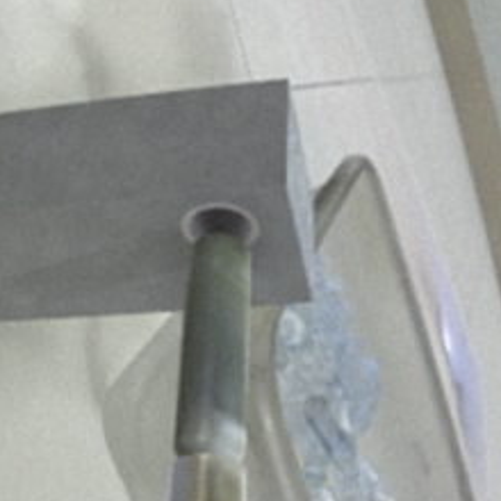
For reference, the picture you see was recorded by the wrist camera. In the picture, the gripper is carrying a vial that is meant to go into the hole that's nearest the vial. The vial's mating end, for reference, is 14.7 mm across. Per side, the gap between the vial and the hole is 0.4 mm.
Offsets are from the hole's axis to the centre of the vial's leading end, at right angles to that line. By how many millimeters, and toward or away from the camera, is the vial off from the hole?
2 mm away from the camera.
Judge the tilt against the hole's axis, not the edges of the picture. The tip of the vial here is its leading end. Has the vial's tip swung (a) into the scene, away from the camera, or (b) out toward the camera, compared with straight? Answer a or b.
a
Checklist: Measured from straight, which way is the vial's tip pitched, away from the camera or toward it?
The tip is pitched 1.7° away from the camera.
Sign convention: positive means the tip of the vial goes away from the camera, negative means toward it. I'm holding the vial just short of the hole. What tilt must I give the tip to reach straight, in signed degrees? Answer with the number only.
-1.7
